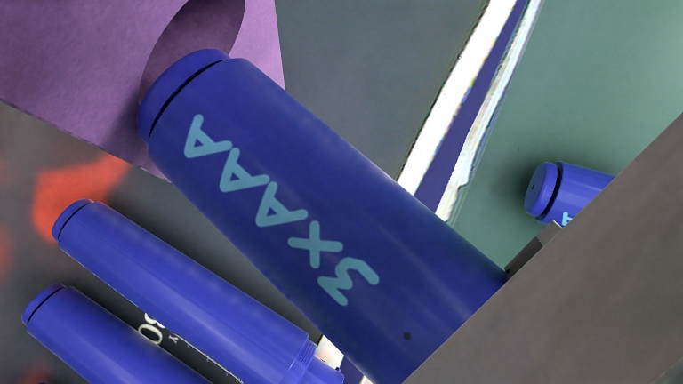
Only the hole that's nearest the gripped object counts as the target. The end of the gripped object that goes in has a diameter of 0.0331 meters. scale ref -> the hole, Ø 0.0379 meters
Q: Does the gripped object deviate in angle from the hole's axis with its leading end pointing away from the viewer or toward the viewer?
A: away
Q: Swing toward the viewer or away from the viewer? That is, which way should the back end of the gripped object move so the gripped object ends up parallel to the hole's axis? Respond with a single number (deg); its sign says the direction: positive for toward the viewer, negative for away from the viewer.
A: -5
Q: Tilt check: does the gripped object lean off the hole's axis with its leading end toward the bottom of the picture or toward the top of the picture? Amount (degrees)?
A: 7° up
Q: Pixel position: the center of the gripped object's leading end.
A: (178, 91)
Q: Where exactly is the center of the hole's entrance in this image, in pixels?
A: (196, 53)
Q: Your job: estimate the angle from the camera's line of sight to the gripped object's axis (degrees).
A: 64
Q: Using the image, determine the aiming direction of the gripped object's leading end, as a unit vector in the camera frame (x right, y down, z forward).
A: [-0.74, -0.66, 0.08]
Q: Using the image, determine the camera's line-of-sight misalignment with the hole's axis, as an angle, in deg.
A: 68
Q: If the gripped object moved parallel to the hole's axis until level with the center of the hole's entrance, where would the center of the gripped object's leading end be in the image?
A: (171, 86)
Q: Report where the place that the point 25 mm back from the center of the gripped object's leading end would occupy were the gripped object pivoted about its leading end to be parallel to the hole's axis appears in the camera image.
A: (267, 153)
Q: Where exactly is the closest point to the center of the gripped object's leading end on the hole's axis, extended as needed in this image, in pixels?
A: (203, 58)
